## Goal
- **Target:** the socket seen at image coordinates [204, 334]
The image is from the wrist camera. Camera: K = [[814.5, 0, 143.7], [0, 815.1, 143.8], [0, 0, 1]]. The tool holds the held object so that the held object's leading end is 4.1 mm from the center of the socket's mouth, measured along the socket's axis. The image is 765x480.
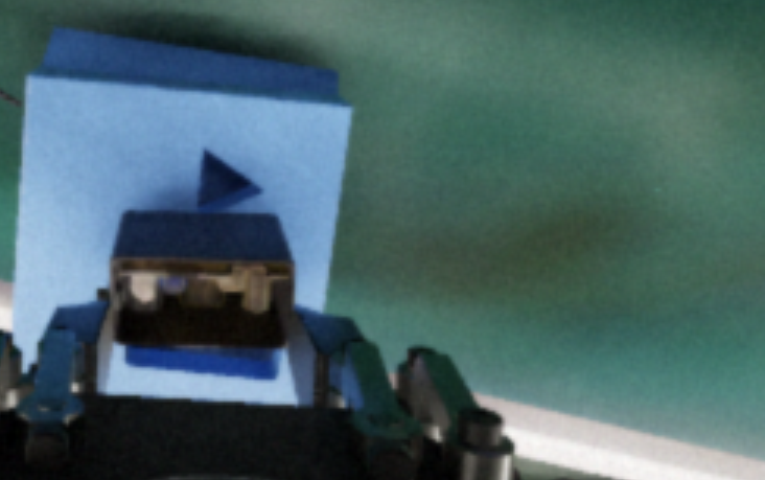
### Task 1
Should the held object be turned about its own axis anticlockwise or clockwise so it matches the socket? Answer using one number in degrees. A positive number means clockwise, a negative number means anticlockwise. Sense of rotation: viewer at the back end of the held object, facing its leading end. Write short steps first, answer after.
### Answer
Across its leading end, its midline runs from (120, 248) to (278, 252)
Matched to the socket, that would run from (120, 242) to (278, 258)
So it's rolled about 5° anticlockwise
=> 5
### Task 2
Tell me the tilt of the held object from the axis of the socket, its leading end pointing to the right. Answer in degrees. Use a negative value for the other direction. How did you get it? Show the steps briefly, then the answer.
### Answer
Leading end at (199, 250)
30 mm back along its center line: (200, 288)
If it were straight, that would be at (201, 285)
The difference has a component of 1.0 px to the left
At about 3.6 px/mm, that's 1.0 / 3.6 = 0.3 mm
Its back end leans asin(0.3 / 30) = 1° that way, so its leading end points to the right
=> 1
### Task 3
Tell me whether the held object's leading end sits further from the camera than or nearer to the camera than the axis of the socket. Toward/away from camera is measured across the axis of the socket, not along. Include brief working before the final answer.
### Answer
Leading end at (199, 250), socket at (204, 334)
Gap along the axis ≈ 4.1 mm
Pushed straight in, it lands at (199, 246)
Its miss has a component of 88.4 px nearer to the camera
Scale that way ≈ 2.93 px/mm
Offset = 88.4 / 2.93 = 30.2 mm
=> nearer
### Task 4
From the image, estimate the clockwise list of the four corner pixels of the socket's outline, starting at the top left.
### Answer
(130, 286), (288, 302), (277, 381), (123, 365)
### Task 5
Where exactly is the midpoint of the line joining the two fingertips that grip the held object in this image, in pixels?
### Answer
(199, 309)
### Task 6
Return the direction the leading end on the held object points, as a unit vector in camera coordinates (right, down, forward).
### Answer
[0.05, -0.23, 0.97]
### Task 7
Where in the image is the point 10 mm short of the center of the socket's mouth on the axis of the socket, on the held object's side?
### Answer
(205, 347)
